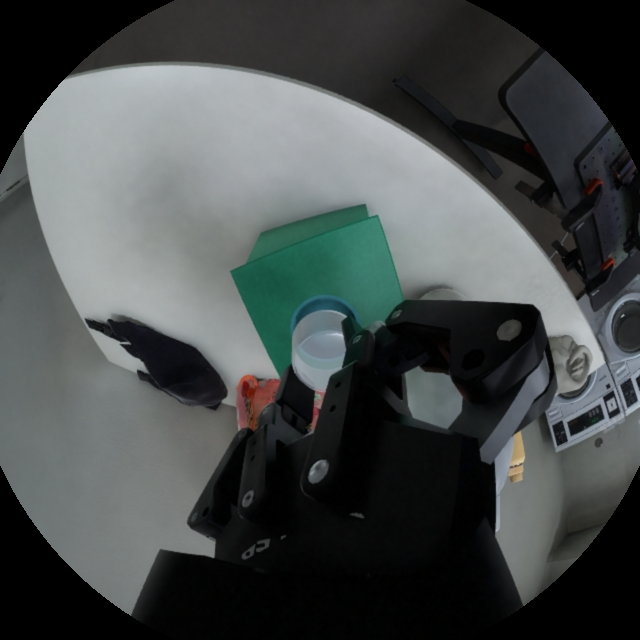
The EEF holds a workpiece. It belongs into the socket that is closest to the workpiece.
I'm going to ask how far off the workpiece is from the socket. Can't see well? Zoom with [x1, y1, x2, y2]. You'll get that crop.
[250, 310, 370, 430]
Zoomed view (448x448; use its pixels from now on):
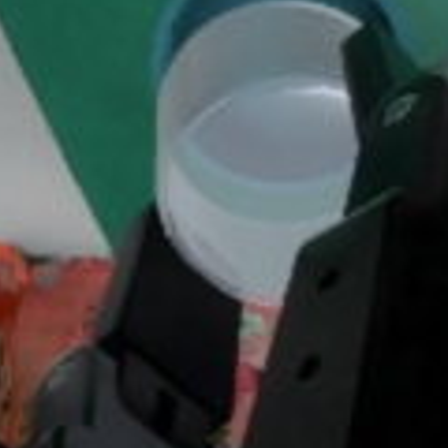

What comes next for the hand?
Swing the workpiece's back end 4 deg left and 3 deg closer to the camera, pivoting on its leading end. Move the workpiece 2.0 mm closer to the camera. Then push it straight in.

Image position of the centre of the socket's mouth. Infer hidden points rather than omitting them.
(282, 75)

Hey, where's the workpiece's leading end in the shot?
(283, 120)

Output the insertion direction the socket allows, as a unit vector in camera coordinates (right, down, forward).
[0.03, -0.33, 0.94]

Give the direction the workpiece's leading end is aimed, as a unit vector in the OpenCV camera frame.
[-0.04, -0.38, 0.93]

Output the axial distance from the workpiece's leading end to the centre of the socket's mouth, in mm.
16.6

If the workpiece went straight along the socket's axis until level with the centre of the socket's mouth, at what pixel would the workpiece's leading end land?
(284, 84)

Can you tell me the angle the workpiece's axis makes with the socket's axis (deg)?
5
